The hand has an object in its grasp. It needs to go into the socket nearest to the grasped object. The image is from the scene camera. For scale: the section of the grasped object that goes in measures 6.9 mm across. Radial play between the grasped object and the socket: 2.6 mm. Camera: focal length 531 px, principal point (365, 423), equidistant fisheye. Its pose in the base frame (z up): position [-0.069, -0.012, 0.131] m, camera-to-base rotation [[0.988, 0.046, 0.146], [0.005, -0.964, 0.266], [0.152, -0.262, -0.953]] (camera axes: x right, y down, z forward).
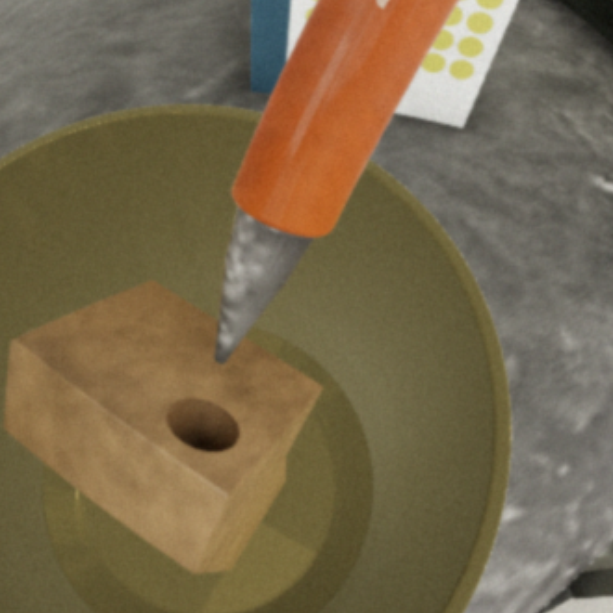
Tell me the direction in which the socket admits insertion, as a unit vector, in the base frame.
[-0.35, -0.56, -0.75]
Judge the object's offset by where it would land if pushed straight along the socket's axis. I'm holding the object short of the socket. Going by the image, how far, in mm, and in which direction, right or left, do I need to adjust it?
1.1 mm, right
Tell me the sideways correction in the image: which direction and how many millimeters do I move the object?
Right, 1.1 mm
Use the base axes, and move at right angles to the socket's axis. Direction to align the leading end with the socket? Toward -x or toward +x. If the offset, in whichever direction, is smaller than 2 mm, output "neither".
neither
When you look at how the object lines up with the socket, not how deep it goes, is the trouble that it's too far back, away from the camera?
No
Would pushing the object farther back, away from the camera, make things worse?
No
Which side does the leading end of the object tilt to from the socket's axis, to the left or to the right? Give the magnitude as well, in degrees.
Right, 1°
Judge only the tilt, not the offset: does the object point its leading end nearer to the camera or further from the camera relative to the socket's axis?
Further
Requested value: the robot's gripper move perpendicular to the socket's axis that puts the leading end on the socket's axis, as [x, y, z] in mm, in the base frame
[1.4, 3.9, -3.5]
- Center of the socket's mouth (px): (203, 423)
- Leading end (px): (219, 361)
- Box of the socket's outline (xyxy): [166, 398, 239, 451]
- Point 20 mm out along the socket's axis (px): (247, 316)
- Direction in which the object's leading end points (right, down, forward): [-0.44, 0.68, 0.59]
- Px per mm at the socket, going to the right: 6.4
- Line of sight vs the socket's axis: 51°
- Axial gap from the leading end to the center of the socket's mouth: 15.0 mm
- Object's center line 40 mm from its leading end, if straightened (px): (359, 67)
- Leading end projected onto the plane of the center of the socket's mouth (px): (188, 442)
